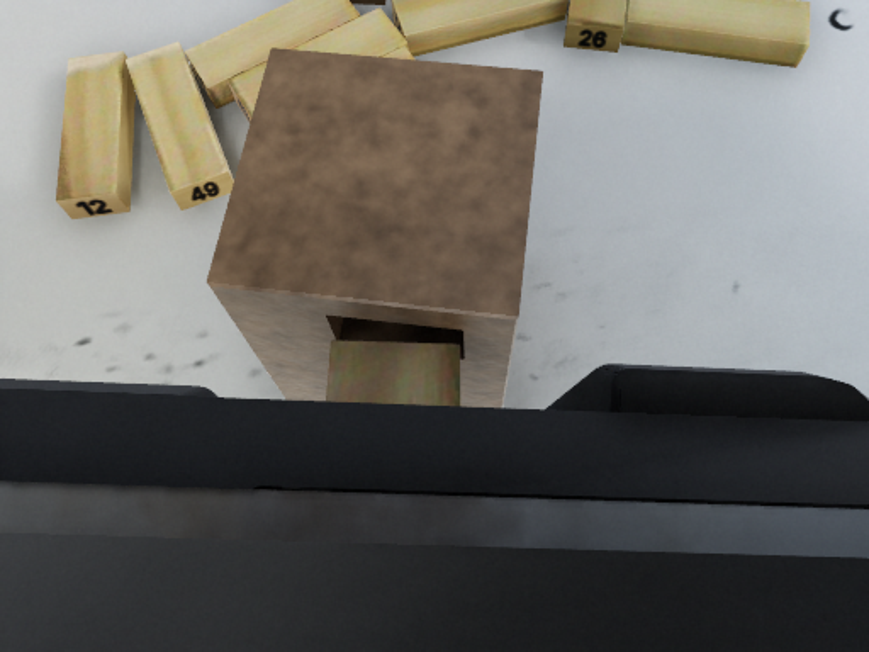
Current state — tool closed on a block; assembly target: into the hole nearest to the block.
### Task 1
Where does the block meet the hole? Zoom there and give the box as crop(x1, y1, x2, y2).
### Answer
crop(250, 170, 510, 430)
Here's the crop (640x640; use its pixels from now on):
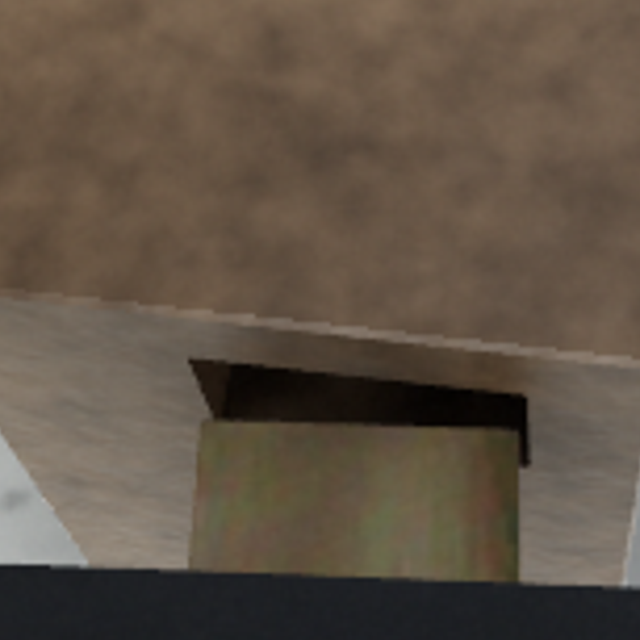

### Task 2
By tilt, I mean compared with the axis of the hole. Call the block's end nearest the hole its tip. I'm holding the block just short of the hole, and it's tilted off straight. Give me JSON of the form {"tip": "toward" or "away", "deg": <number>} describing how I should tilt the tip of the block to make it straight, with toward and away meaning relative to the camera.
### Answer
{"tip": "toward", "deg": 5}

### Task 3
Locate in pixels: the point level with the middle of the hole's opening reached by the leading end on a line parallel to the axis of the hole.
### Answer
(368, 414)

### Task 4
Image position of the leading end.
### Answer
(361, 459)

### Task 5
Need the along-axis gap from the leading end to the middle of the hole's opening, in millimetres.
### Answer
3.5

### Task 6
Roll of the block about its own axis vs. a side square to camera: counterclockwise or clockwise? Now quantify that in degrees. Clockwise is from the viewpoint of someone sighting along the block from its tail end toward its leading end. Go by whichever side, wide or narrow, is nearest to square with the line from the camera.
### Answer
1° counterclockwise

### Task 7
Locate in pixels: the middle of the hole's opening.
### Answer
(365, 414)

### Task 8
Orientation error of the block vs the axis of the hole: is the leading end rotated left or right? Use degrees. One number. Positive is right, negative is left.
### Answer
-7

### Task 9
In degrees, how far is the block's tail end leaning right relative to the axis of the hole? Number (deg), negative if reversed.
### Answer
7

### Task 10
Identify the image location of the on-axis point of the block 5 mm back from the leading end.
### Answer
(358, 523)

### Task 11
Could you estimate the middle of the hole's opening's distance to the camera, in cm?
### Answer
14.0 cm

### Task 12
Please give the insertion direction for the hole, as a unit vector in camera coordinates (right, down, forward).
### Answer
[0.13, -0.91, 0.39]

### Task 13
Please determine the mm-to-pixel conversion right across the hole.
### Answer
13.6
